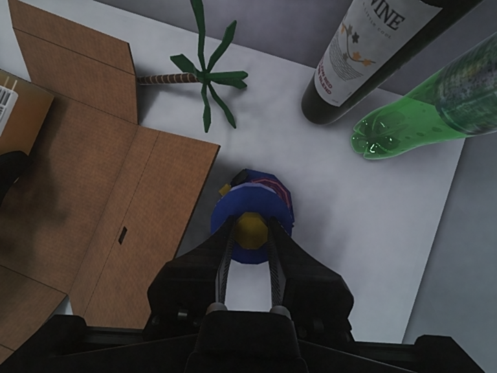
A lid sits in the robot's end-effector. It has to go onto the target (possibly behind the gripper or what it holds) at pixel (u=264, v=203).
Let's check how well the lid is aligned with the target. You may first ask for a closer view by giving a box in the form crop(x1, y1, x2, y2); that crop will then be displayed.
crop(160, 130, 310, 280)
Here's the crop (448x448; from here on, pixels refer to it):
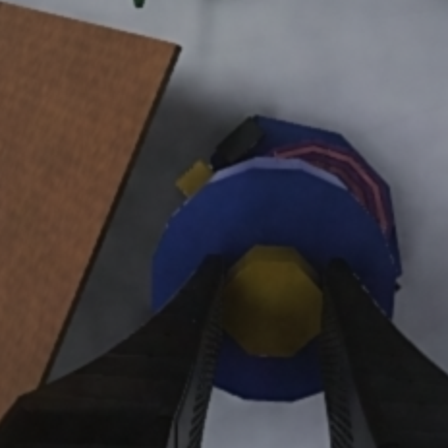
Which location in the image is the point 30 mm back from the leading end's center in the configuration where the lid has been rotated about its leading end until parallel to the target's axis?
(273, 278)
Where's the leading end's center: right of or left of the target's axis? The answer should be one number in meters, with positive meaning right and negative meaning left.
-0.0145
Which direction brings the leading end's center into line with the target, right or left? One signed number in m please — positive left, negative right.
-0.0145
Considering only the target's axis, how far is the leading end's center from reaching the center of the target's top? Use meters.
Can't tell exactly from nearly end-on: about 0.0080 to 0.0260 m. A look from the side would settle it.
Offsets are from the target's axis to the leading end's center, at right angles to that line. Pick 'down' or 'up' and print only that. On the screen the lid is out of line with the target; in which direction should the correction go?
up
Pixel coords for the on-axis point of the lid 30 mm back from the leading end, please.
(272, 294)
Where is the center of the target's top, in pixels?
(311, 220)
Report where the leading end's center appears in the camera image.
(273, 258)
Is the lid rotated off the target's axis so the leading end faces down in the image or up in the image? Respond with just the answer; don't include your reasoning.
Up
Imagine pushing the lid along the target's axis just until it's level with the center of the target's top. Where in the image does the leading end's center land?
(273, 251)
